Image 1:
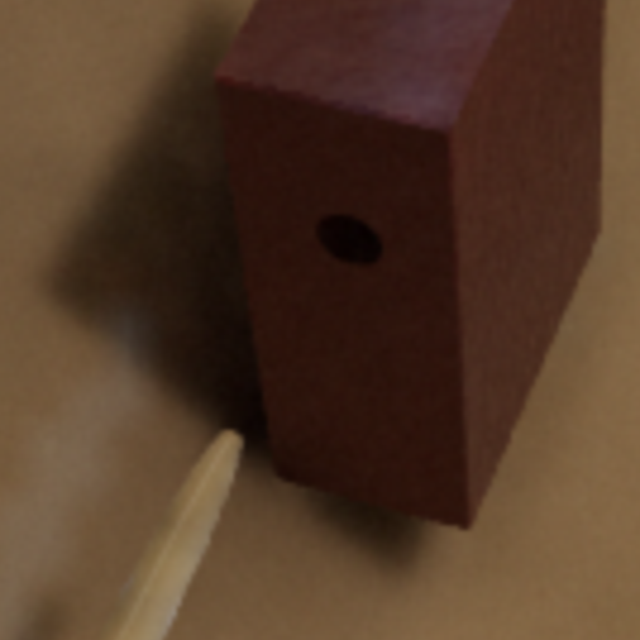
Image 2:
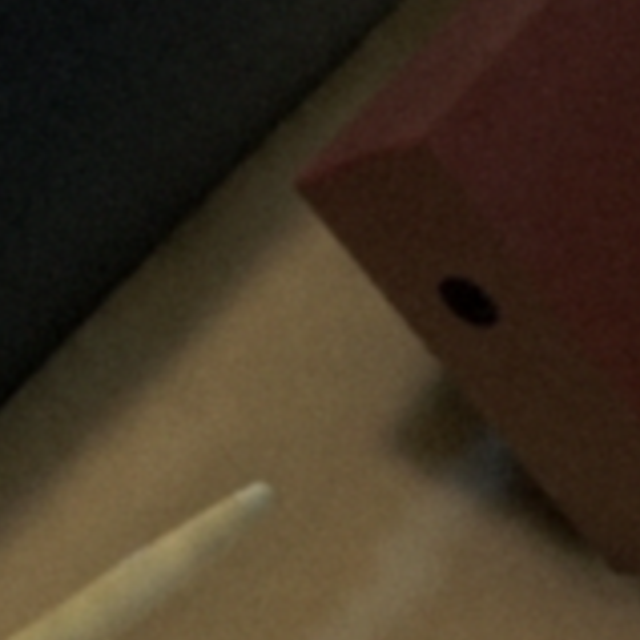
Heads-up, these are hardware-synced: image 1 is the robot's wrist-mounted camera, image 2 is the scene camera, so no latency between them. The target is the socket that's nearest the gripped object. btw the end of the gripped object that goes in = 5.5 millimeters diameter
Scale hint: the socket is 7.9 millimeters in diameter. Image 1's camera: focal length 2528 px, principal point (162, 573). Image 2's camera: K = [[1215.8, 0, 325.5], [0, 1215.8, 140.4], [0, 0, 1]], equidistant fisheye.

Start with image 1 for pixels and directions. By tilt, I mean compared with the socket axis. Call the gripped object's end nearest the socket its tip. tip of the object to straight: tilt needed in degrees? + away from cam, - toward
-16°
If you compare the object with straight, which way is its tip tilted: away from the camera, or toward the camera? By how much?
Away from the camera, 16 degrees
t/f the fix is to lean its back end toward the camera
false
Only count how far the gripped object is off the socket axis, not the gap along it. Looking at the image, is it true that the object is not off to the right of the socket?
Yes
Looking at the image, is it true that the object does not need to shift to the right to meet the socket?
No
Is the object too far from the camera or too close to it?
Too close to the camera, by 3.8 mm.
